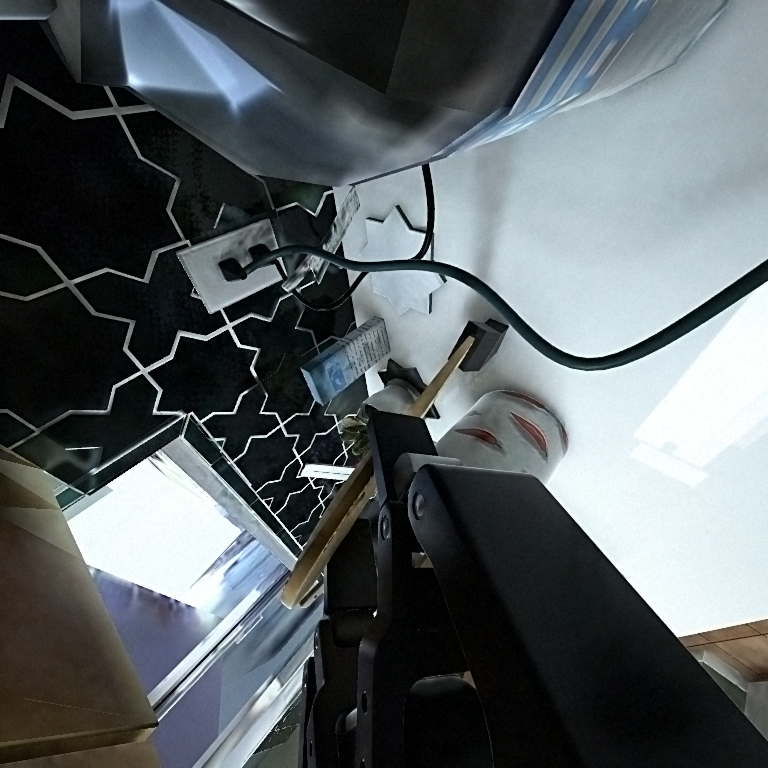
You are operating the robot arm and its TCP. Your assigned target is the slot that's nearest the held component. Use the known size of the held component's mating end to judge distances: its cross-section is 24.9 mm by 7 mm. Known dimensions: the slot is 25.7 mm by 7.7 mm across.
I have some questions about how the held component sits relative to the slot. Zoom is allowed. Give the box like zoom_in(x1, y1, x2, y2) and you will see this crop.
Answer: zoom_in(410, 310, 510, 410)
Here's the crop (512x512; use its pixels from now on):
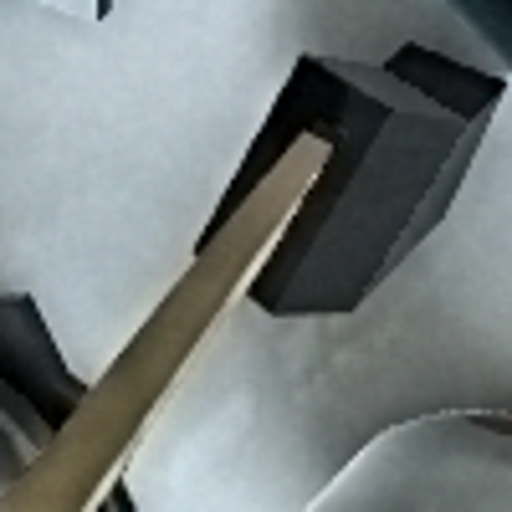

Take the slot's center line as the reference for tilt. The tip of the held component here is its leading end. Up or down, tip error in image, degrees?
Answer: Up 14°

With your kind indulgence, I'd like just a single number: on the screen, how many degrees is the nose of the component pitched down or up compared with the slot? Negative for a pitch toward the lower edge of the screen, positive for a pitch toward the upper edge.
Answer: +14°

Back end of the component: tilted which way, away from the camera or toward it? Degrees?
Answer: Toward the camera, 23°

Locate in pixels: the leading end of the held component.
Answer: (293, 184)

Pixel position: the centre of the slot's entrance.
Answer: (300, 179)

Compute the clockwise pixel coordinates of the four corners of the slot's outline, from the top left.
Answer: (317, 118), (344, 136), (284, 238), (259, 220)

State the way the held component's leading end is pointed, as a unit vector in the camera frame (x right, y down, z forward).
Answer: [0.40, -0.34, 0.85]

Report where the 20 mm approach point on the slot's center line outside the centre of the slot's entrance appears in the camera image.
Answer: (249, 175)

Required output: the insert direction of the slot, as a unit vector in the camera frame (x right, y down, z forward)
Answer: [0.72, -0.04, 0.69]

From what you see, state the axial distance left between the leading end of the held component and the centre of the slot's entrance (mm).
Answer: 4.2 mm

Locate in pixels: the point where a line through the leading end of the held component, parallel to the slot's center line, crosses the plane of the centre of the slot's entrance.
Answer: (304, 184)
